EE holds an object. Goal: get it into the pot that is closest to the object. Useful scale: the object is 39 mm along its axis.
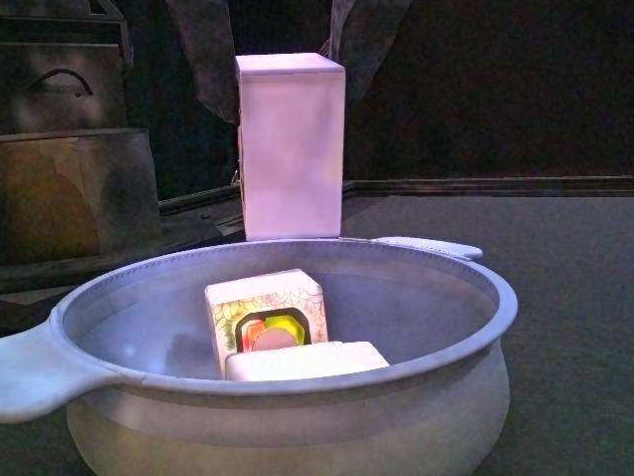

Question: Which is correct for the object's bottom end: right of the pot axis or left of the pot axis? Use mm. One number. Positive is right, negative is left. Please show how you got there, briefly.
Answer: Lower end at (284, 212), pot at (276, 285)
Gap along the axis ≈ 21.5 mm
Pushed straight in, it lands at (289, 290)
Its miss has a component of 13.4 px right
Scale that way ≈ 3.63 px/mm
Offset = 13.4 / 3.63 = 3.7 mm
Answer: 3.7
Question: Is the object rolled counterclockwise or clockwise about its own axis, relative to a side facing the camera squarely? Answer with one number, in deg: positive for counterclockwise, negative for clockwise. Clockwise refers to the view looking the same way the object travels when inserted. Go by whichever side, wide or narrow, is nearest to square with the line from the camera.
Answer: 7
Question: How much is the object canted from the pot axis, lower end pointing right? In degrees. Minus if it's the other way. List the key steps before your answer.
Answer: Lower end at (284, 212)
30 mm back along its center line: (283, 98)
If it were straight, that would be at (276, 96)
The difference has a component of 6.4 px right
At about 4.01 px/mm, that's 6.4 / 4.01 = 1.6 mm
Its back end leans asin(1.6 / 30) = 3° that way, so its lower end points left
Answer: -3
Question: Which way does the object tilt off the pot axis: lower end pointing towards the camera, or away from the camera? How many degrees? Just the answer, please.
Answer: Away, 13 degrees
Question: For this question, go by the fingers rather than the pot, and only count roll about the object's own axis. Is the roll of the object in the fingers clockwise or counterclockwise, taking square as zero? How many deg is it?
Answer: Clockwise, 1 degree
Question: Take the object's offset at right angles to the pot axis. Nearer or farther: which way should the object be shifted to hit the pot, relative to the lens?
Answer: Farther
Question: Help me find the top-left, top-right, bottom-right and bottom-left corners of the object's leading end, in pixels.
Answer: (240, 190), (313, 187), (340, 239), (246, 244)
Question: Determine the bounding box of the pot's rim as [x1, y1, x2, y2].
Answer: [64, 241, 497, 381]
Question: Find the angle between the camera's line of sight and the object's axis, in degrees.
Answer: 68 degrees
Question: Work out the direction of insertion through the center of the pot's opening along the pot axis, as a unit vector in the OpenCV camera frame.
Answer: [0.08, 0.99, 0.14]
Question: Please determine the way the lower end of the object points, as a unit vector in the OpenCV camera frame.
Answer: [0.03, 0.93, 0.36]
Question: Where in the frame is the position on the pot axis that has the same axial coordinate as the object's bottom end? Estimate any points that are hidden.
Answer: (270, 209)
